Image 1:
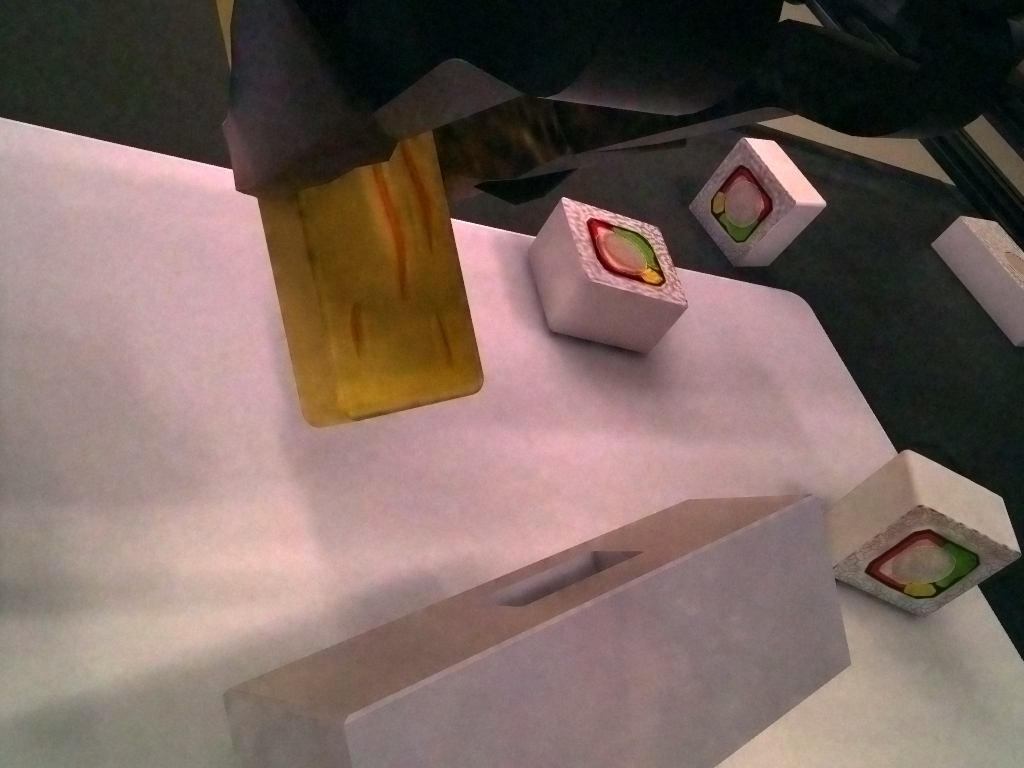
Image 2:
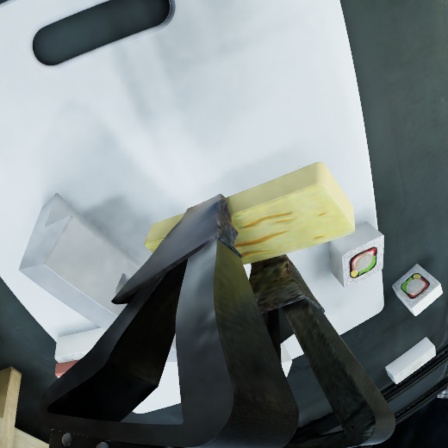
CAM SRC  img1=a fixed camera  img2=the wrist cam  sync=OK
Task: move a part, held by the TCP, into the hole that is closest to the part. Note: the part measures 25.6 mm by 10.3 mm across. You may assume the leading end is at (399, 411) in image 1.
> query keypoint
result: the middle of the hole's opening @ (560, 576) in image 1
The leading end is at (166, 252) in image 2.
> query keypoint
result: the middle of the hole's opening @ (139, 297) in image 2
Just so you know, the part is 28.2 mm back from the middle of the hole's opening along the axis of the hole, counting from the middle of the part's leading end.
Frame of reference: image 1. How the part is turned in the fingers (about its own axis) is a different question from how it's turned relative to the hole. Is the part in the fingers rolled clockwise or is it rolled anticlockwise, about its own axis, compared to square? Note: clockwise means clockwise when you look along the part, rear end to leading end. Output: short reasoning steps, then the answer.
Across its leading end, its midline runs from (325, 427) to (465, 396)
Square in the fingers, that would run from (329, 427) to (461, 397)
So it's rolled about 5° clockwise
Answer: Clockwise
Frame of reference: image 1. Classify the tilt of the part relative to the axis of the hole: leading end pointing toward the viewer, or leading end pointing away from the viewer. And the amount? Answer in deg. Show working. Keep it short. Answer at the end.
If it were straight, the part would be seen about 88° from end-on
It's seen about 89° from end-on
Its rear end leans 89 - 88 = 1° away from the viewer, so its leading end points toward the viewer
Answer: Toward, 1 degree
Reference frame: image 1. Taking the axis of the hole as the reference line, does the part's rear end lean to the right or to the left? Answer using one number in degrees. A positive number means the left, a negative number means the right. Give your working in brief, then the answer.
Leading end at (399, 411)
30 mm back along its center line: (356, 206)
If it were straight, that would be at (357, 205)
The difference has a component of 1.0 px to the left
At about 7.04 px/mm, that's 1.0 / 7.04 = 0.1 mm
Its rear end leans asin(0.1 / 30) = 0° that way
Answer: 0
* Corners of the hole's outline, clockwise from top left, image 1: (468, 603), (591, 551), (646, 551), (522, 607)
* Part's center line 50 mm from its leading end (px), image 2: (270, 221)
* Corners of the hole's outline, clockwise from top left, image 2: (122, 272), (162, 300), (156, 320), (114, 292)
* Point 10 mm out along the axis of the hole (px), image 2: (153, 295)
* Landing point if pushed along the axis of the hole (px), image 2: (126, 261)
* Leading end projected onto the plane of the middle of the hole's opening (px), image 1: (439, 602)
